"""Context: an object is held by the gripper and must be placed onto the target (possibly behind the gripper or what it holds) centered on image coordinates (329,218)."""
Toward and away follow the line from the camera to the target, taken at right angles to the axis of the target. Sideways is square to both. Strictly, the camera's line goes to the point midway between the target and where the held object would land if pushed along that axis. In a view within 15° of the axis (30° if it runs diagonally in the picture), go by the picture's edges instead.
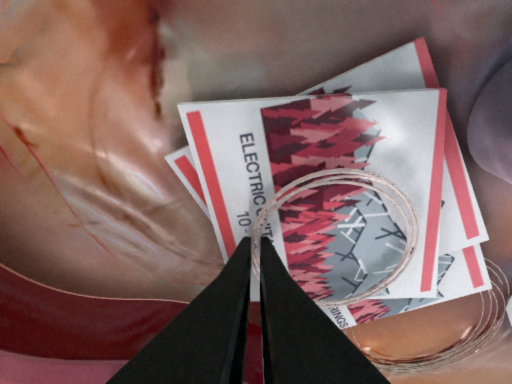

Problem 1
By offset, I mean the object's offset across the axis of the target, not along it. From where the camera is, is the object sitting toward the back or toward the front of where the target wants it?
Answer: back

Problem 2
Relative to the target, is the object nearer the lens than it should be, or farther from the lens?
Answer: Farther

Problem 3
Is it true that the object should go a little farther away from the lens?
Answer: No
